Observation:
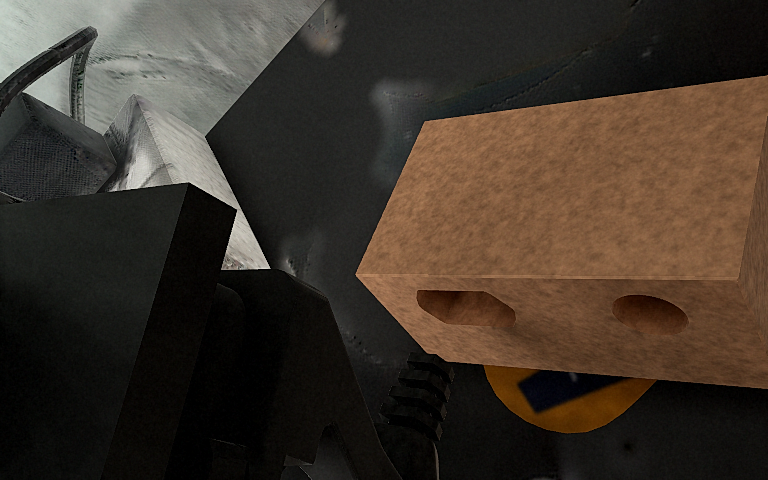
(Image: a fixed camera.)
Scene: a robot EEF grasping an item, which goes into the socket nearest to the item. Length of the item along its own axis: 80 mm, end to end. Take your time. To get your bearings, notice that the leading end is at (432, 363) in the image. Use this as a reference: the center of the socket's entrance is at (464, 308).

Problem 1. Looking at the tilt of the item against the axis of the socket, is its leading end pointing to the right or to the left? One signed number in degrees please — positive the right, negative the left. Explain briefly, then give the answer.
Leading end at (432, 363)
20 mm back along its center line: (402, 444)
If it were straight, that would be at (401, 445)
The difference has a component of 0.2 px to the right
At about 4.69 px/mm, that's 0.2 / 4.69 = 0.0 mm
Its back end leans asin(0.0 / 20) = 0° that way
So: 0

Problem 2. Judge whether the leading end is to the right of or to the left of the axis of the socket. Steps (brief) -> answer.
Leading end at (432, 363), socket at (464, 308)
Gap along the axis ≈ 15.8 mm
Pushed straight in, it lands at (454, 305)
Its miss has a component of 11.2 px to the left
Scale that way ≈ 4.28 px/mm
Offset = 11.2 / 4.28 = 2.6 mm
So: left
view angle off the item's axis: 67 degrees
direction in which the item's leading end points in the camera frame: [0.35, -0.80, 0.49]
